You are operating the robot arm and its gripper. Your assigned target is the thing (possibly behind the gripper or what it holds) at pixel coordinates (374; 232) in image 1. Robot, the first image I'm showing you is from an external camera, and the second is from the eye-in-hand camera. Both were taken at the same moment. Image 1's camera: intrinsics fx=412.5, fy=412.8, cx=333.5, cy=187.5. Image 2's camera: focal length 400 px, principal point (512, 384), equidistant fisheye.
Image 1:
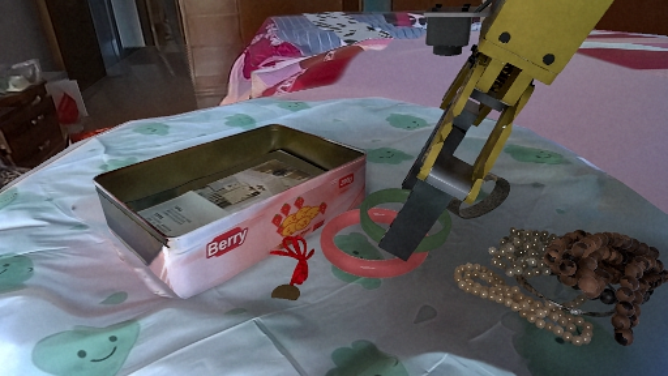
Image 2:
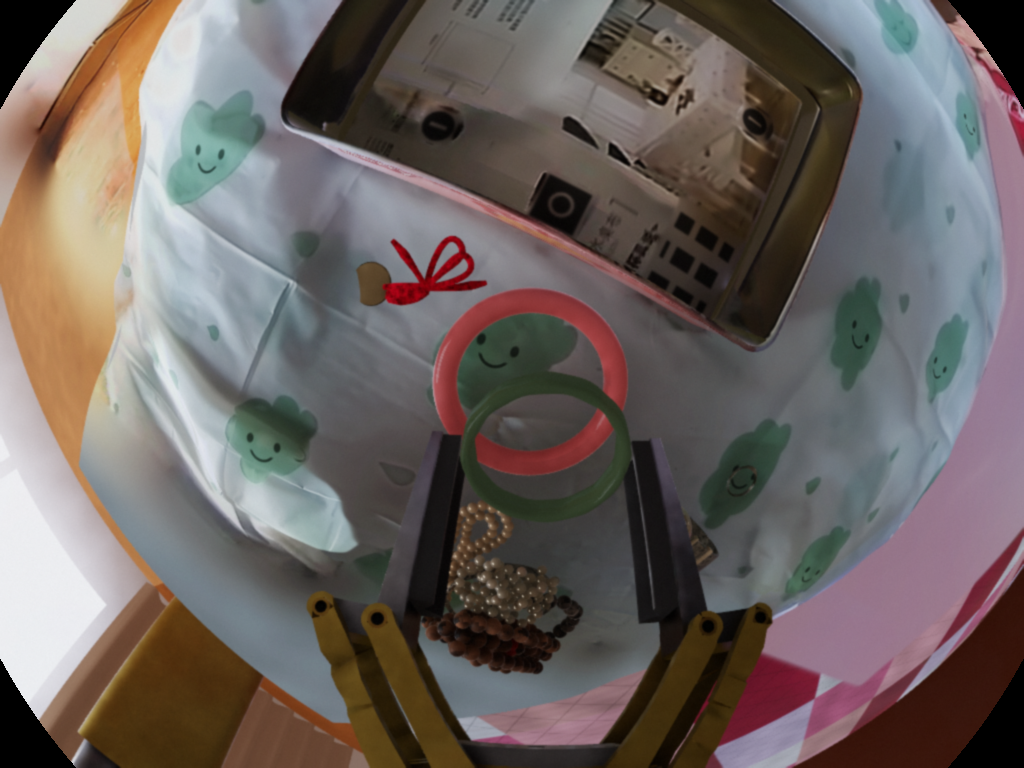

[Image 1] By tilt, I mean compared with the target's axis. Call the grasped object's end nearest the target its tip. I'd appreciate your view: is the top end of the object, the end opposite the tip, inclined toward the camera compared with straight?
Yes
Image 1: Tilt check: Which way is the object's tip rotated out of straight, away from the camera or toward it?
The tip is rotated 3° away from the camera.
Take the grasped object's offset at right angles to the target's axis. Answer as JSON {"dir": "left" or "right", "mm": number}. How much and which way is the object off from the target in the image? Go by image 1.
{"dir": "right", "mm": 21.9}
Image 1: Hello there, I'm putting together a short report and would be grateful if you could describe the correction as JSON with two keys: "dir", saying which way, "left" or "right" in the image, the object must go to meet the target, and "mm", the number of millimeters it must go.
{"dir": "left", "mm": 21.9}
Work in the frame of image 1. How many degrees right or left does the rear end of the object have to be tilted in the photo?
7° left.
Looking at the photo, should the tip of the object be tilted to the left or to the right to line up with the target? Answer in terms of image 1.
To the right.
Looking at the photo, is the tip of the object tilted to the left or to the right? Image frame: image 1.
To the left.
